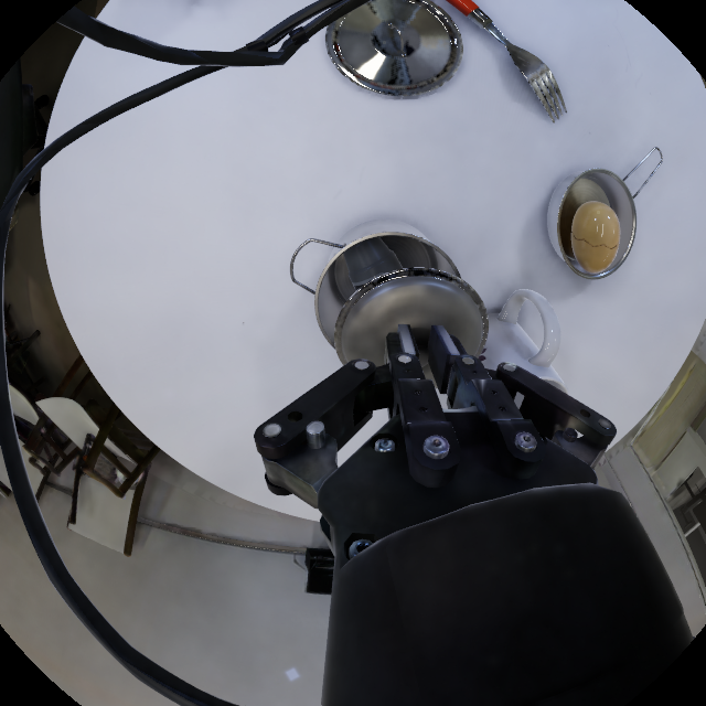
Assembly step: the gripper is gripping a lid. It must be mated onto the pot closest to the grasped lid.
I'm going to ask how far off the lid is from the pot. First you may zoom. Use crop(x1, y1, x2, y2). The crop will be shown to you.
crop(260, 150, 550, 440)
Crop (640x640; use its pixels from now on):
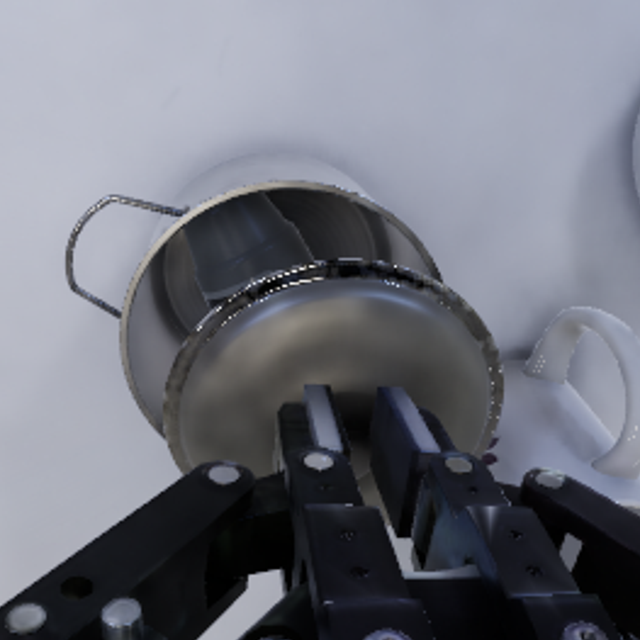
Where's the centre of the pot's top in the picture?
(288, 347)
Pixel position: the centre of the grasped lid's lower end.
(337, 418)
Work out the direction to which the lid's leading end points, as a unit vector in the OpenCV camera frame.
[0.03, -0.64, 0.76]
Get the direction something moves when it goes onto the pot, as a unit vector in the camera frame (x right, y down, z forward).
[0.02, -0.55, 0.83]
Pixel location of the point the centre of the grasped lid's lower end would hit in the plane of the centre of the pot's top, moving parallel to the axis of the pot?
(330, 395)
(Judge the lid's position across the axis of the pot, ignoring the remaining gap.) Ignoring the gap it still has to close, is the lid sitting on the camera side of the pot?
No
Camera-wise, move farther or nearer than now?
Nearer
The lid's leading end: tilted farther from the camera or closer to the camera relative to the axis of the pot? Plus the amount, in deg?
Closer, 6.2°
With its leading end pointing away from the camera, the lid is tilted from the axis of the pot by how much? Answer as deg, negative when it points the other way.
-6.2
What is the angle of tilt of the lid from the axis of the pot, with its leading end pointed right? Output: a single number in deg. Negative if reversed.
2.3
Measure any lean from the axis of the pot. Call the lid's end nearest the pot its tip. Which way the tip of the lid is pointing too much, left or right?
It points too much to the right.
